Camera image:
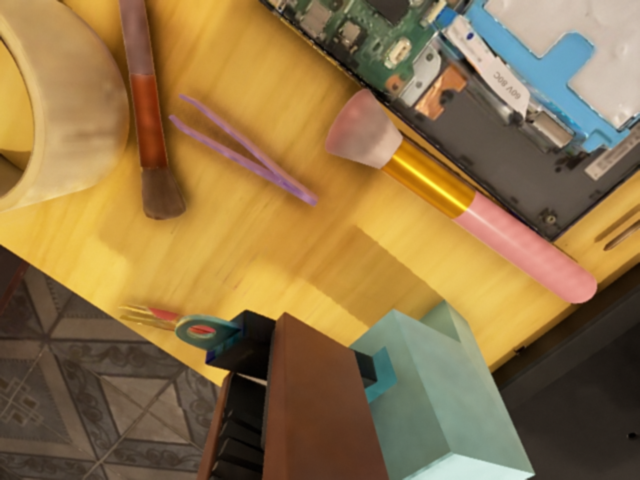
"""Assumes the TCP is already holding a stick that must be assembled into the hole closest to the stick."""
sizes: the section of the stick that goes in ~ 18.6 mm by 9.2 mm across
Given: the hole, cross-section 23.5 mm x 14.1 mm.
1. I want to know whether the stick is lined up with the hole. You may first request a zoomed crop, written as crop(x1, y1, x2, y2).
crop(190, 210, 460, 480)
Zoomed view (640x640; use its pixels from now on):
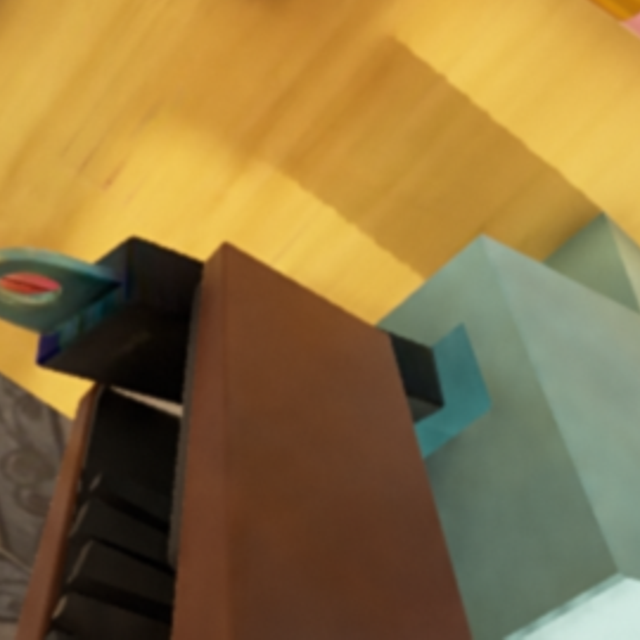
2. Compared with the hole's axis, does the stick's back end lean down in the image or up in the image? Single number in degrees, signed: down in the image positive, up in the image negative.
0
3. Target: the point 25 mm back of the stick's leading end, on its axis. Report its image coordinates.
x=271, y=360
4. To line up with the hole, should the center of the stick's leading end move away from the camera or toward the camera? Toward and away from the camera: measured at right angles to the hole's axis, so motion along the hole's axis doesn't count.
toward
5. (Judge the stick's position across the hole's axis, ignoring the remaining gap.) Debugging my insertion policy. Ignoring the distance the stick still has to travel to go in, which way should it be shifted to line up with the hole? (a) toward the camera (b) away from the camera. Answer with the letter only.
a
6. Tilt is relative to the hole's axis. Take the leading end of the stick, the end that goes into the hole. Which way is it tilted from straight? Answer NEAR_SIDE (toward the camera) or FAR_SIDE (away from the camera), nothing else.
FAR_SIDE
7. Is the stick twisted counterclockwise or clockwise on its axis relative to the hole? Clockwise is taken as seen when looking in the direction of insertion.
clockwise
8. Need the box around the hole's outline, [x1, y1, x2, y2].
[360, 321, 493, 490]
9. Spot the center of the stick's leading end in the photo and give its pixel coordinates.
x=398, y=402
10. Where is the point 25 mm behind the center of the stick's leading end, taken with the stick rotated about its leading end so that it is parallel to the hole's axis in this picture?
x=268, y=358
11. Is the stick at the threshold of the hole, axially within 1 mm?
yes
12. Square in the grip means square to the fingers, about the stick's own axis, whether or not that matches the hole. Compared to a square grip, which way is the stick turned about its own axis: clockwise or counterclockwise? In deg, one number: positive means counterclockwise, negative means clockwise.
-11
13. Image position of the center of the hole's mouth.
x=421, y=405
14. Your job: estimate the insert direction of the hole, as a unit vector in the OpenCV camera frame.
[0.76, 0.43, 0.48]
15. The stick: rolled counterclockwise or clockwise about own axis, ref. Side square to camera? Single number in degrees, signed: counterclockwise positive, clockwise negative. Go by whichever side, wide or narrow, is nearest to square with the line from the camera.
36
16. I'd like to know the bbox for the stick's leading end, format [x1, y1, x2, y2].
[353, 348, 448, 456]
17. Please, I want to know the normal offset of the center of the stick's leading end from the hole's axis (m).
0.005 m
